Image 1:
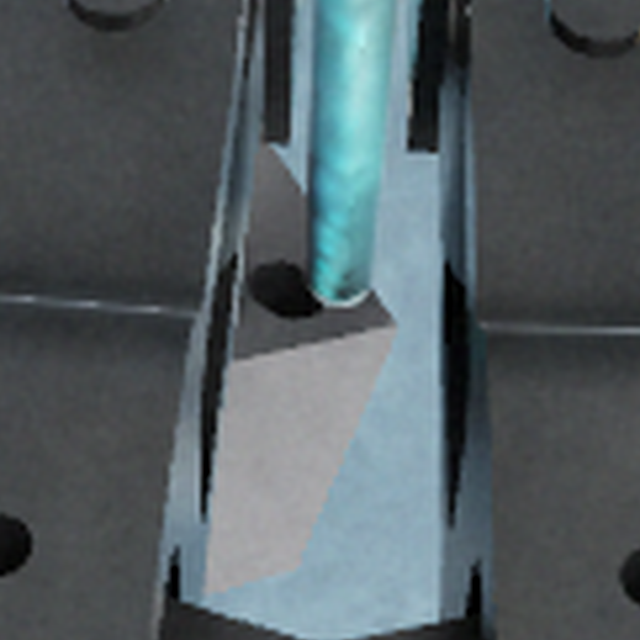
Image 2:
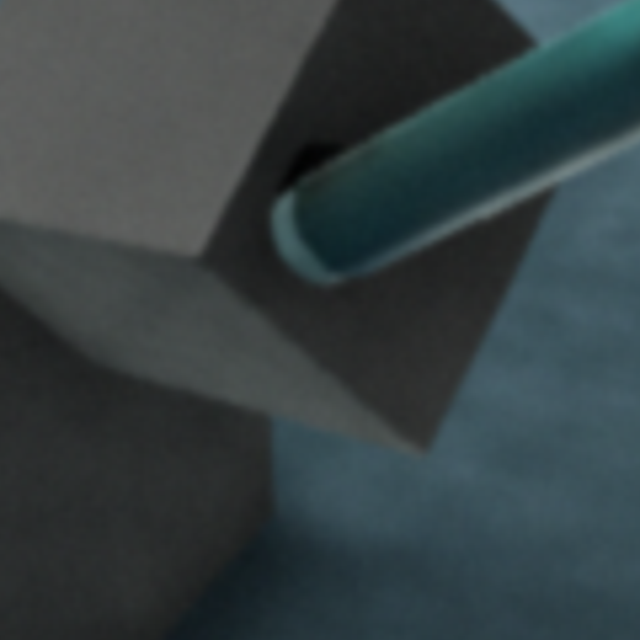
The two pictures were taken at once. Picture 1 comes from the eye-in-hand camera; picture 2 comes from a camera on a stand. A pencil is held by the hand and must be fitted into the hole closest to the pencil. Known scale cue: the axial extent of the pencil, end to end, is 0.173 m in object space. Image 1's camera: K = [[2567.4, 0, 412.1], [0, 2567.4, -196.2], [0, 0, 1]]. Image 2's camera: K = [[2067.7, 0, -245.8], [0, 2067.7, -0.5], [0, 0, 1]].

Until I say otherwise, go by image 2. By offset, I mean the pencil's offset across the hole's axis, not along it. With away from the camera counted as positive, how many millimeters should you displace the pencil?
4 mm
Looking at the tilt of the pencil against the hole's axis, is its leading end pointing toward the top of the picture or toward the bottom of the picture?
Down
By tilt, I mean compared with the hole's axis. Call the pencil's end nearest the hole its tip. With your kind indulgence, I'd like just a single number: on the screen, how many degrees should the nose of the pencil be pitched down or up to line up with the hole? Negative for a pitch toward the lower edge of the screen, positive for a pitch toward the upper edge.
+28°
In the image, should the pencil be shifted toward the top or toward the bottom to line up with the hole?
Toward the top
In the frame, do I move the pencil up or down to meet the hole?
up
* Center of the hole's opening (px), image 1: (286, 290)
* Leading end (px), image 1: (338, 279)
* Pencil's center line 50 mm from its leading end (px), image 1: (352, 42)
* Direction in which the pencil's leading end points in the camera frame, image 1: [-0.05, 0.54, 0.84]
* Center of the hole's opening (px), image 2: (321, 198)
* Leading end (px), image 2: (302, 241)
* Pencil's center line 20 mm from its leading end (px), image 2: (535, 121)
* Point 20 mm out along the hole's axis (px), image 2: (567, 236)
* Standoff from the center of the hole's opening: 2 mm
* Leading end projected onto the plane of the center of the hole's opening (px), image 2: (277, 237)
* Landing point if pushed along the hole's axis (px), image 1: (332, 295)
